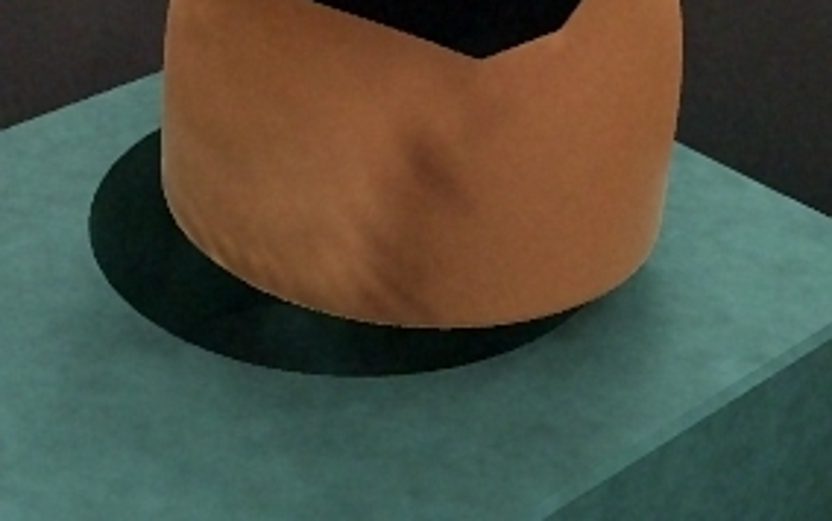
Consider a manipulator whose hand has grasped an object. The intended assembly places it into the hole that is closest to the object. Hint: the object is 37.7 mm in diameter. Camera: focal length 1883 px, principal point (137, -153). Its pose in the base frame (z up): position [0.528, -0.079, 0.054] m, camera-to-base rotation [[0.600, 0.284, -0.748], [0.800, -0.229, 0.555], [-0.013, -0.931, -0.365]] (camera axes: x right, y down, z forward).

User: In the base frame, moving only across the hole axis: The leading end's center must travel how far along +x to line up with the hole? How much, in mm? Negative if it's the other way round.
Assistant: -5.0
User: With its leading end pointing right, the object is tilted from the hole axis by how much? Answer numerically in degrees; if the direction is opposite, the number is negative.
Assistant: -3
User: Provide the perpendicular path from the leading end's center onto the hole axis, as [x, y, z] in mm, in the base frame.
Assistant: [-5.0, -1.2, 0.0]
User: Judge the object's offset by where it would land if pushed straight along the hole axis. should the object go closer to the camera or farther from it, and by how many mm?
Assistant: farther from the camera, 2.7 mm
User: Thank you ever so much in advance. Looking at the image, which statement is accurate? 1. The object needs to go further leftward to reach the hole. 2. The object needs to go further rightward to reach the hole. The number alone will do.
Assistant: 1
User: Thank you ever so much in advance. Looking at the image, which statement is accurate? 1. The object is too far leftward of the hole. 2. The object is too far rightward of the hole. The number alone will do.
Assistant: 2
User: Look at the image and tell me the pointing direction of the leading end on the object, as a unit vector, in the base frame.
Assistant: [-0.03, -0.04, -1.00]
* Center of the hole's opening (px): (344, 216)
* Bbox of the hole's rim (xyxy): [90, 90, 609, 376]
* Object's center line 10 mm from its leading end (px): (414, 68)
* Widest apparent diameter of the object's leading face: 501 px
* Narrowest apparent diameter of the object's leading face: 259 px
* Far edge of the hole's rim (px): (352, 90)
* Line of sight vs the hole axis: 58 degrees
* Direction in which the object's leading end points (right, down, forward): [-0.03, 0.93, 0.37]
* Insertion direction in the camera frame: [0.01, 0.93, 0.36]
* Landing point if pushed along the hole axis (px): (401, 239)
